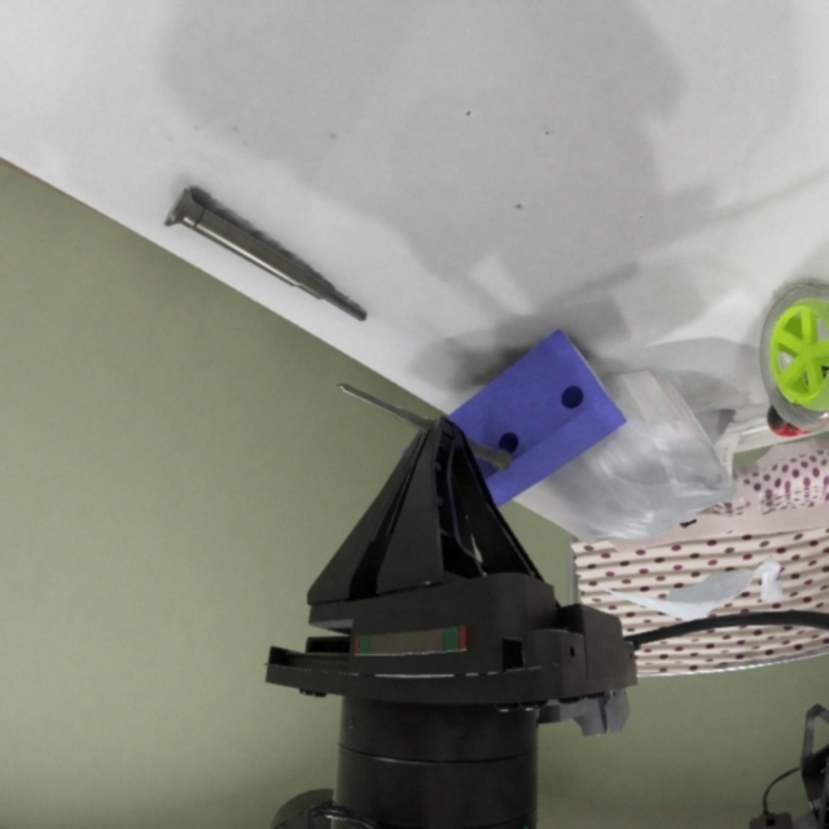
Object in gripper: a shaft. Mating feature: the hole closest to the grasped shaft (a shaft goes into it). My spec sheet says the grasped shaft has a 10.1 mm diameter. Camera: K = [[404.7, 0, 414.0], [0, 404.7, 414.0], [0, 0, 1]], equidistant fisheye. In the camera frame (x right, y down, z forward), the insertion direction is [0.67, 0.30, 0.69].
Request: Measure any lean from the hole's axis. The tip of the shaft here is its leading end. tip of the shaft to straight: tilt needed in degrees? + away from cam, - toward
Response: +2°

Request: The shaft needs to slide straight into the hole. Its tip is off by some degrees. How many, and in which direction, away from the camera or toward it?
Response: 2 degrees, toward the camera.

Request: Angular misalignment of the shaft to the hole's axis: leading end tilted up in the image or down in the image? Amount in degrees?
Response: Down, 1°

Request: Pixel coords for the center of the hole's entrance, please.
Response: x=508, y=443

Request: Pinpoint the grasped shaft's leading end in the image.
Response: x=503, y=461

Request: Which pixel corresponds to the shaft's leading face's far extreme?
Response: x=495, y=457

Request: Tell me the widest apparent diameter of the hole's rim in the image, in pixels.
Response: 23 px

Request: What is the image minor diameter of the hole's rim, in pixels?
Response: 19 px

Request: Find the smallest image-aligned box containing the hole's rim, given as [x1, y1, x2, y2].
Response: [498, 432, 518, 454]

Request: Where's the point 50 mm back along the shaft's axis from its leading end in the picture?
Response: x=438, y=431

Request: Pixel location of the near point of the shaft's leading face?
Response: x=511, y=464

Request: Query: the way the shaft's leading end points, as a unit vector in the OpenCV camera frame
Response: [0.67, 0.32, 0.67]

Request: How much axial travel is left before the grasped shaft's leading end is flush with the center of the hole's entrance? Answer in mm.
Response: 1 mm

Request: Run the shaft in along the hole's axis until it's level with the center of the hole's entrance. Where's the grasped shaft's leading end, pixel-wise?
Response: x=504, y=461

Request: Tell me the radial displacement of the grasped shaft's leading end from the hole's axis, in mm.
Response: 9 mm

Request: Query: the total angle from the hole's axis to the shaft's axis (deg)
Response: 2°
